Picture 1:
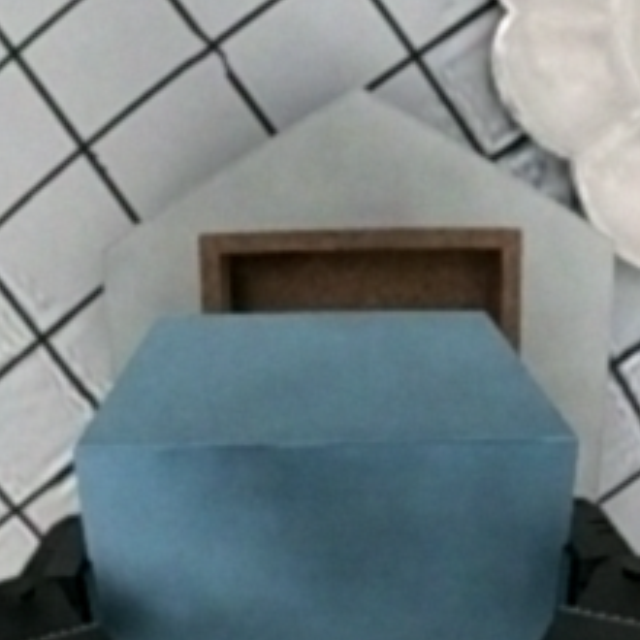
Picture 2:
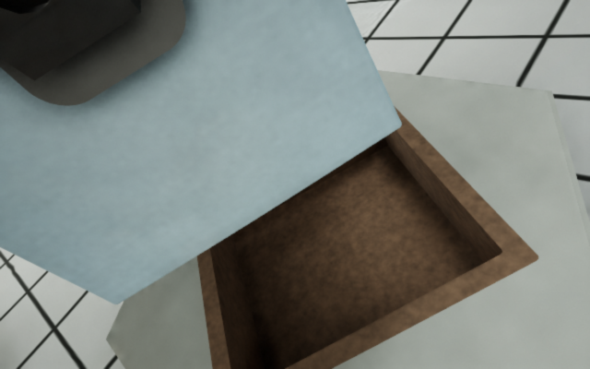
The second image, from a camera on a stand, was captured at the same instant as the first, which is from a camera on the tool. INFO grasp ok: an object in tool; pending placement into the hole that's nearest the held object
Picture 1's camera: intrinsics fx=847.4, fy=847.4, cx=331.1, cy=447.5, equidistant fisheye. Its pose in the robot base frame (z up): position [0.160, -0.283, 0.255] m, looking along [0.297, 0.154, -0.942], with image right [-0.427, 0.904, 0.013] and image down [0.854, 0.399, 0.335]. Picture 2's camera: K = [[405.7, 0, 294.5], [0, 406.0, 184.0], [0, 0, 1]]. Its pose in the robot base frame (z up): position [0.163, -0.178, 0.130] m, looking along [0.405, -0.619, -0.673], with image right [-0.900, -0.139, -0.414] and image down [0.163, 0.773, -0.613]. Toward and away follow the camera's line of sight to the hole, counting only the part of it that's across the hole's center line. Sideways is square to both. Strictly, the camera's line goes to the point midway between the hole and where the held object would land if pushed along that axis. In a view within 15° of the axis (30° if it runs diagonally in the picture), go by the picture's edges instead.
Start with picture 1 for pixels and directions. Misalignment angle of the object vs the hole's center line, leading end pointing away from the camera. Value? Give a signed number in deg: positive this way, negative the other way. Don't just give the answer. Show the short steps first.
If it were straight, the object would be seen about 20° from end-on
It's seen about 25° from end-on
Its rear end leans 25 - 20 = 5° farther from the camera, so its leading end points closer to the camera
Answer: -5
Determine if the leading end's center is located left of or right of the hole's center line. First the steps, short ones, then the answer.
Leading end at x=323, y=461, hole at x=363, y=386
Gap along the axis ≈ 36.7 mm
Pushed straight in, it lands at x=323, y=414
Its miss has a component of 42.9 px left
Scale that way ≈ 3.72 px/mm
Offset = 42.9 / 3.72 = 11.5 mm
Answer: left
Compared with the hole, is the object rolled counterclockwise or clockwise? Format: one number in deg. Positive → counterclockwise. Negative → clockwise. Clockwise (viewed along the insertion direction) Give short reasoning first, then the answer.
Across its leading end, its midline runs from x=169, y=464 to x=478, y=458
Matched to the hole, that would run from x=169, y=466 to x=478, y=456
So it's rolled about 1° clockwise
Answer: -1
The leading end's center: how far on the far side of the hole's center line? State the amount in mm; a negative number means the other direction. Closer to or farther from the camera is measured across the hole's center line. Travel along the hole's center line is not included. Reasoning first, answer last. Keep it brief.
Picture 1: leading end at x=323, y=461, hole at x=363, y=386
Picture 2: leading end at x=226, y=130, hole at x=316, y=220
Let g be the gap along the axis, d the offset away from picture 1's camera, and s the offset to the right in picture 1
s ≈ -11.5 mm
In picture 1 it looks 15.4 mm out along the axis: 0.27 g + 0.96 d + 0.09 s = 15.4
In picture 2 it looks 33.3 mm out along the axis: 0.67 g + 0.04 d - 0.74 s = 33.3
Solving: g = 36.6 mm, d = 6.8 mm
Answer: 6.8
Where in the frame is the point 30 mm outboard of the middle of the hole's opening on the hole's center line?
x=369, y=420
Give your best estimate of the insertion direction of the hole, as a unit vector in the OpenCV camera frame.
[-0.01, -0.33, 0.94]
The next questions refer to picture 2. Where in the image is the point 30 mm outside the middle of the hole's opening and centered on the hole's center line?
x=272, y=156
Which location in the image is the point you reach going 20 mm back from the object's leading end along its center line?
x=177, y=74
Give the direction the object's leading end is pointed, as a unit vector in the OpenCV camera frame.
[0.47, 0.57, 0.67]
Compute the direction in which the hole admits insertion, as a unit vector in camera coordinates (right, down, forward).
[0.41, 0.61, 0.67]
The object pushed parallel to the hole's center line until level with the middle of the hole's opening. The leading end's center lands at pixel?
x=285, y=209
